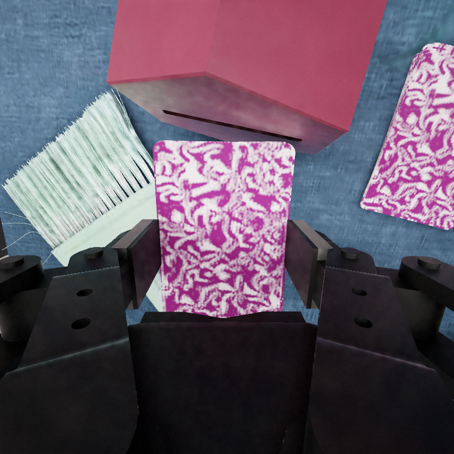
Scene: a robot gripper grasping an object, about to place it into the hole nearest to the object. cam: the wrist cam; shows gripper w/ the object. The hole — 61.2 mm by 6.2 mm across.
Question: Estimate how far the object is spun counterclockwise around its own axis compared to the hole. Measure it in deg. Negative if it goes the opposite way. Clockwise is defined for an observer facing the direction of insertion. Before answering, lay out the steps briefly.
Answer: Across its leading end, its midline runs from (156, 140) to (291, 141)
Matched to the hole, that would run from (159, 140) to (293, 140)
So it's rolled about 9° clockwise
Final answer: -9

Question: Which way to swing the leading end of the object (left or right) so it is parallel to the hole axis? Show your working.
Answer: Leading end at (223, 140)
50 mm back along its center line: (223, 253)
If it were straight, that would be at (198, 254)
The difference has a component of 24.2 px right
At about 2.19 px/mm, that's 24.2 / 2.19 = 11.1 mm
Its rear end leans asin(11.1 / 50) = 13° that way, so its leading end points left
Final answer: Right

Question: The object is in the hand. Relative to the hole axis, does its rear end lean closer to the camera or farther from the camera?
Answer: Farther

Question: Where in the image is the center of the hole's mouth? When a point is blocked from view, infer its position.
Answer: (230, 125)

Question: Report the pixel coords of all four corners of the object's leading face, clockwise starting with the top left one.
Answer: (153, 139), (291, 141), (289, 141), (156, 140)

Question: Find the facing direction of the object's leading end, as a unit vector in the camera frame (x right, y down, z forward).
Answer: [0.01, -0.96, -0.27]

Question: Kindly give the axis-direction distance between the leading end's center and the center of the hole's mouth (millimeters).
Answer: 7.2

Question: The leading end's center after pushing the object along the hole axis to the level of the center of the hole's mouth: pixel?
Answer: (227, 123)

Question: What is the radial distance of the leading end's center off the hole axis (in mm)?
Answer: 3.7
